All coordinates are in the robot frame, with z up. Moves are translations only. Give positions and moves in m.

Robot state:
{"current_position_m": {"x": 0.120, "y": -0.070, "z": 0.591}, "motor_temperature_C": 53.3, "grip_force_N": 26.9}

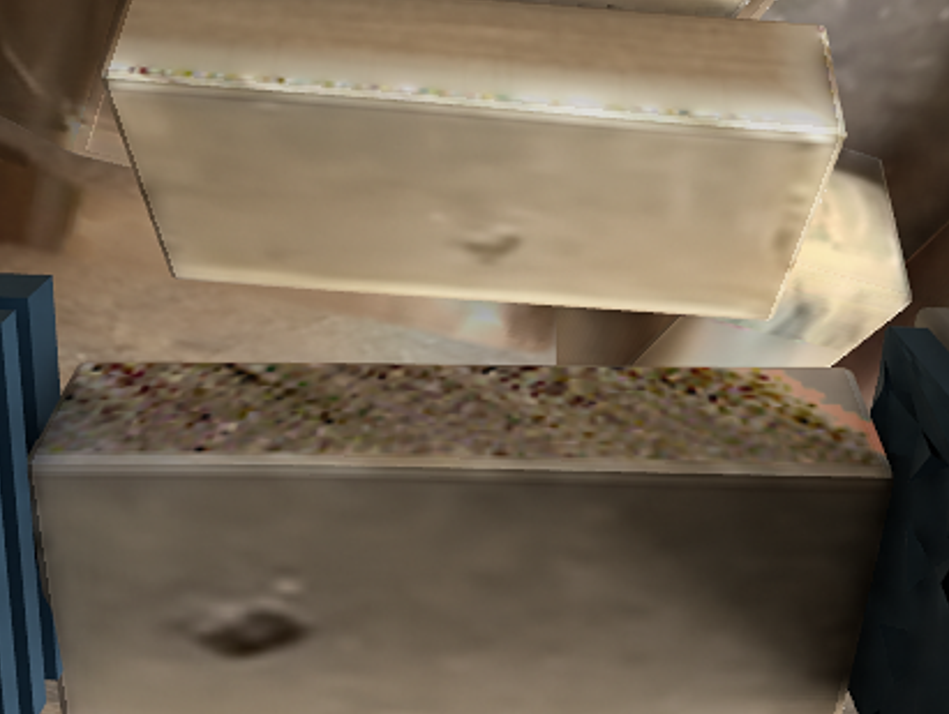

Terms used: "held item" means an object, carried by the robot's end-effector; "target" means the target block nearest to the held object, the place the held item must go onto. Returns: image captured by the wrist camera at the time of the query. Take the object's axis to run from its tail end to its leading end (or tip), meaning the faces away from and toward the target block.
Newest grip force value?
26.9 N
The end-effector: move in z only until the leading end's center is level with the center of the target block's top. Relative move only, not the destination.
{"x": 0.000, "y": 0.000, "z": -0.026}
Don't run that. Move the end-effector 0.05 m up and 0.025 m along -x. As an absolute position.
{"x": 0.095, "y": -0.070, "z": 0.641}
